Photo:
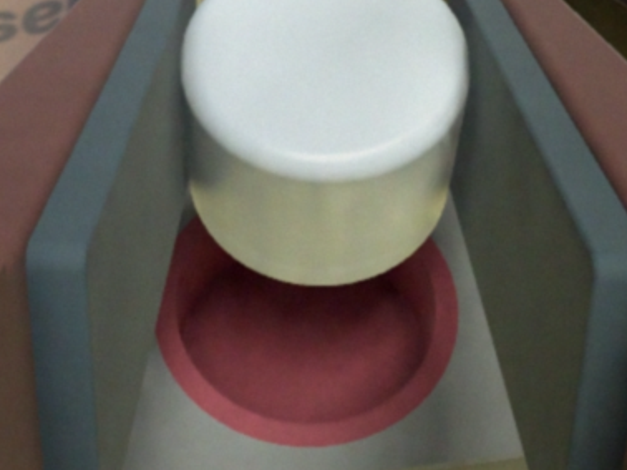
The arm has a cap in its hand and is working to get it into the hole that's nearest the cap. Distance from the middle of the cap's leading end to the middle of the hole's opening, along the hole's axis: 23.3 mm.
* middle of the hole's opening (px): (306, 300)
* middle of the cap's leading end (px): (318, 170)
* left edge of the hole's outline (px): (176, 289)
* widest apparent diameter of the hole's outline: 261 px
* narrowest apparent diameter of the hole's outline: 228 px
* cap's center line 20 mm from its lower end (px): (325, 47)
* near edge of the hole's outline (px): (296, 423)
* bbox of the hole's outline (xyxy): [175, 194, 435, 423]
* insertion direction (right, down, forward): [-0.03, 0.63, 0.78]
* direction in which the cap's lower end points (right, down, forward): [-0.01, 0.57, 0.82]
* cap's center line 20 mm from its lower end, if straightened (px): (329, 34)

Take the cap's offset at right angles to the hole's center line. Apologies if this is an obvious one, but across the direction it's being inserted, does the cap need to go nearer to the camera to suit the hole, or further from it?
nearer

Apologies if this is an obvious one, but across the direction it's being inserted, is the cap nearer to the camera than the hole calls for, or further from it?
further

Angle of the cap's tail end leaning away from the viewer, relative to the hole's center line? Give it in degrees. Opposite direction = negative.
-4

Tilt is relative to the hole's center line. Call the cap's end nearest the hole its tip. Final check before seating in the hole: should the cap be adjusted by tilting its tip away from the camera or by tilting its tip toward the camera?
It should be adjusted by tilting its tip 4° toward the camera.

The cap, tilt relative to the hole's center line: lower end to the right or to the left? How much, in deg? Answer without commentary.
right, 1°

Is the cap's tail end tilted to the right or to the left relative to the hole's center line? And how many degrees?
left, 1°
